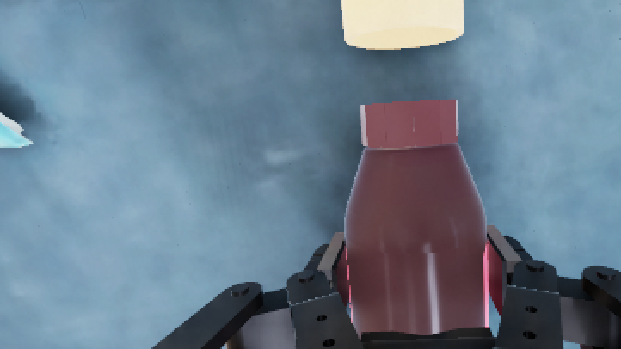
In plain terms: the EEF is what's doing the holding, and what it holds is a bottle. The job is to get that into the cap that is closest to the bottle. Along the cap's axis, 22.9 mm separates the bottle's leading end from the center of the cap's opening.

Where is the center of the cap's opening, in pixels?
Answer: [404, 38]
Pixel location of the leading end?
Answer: [408, 102]
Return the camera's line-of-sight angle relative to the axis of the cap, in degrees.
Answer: 80 deg
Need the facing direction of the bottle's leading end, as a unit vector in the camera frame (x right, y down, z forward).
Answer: [-0.06, -0.99, -0.14]
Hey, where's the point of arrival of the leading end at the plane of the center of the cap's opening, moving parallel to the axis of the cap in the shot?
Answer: [404, 40]
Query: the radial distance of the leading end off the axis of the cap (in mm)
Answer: 2.5 mm
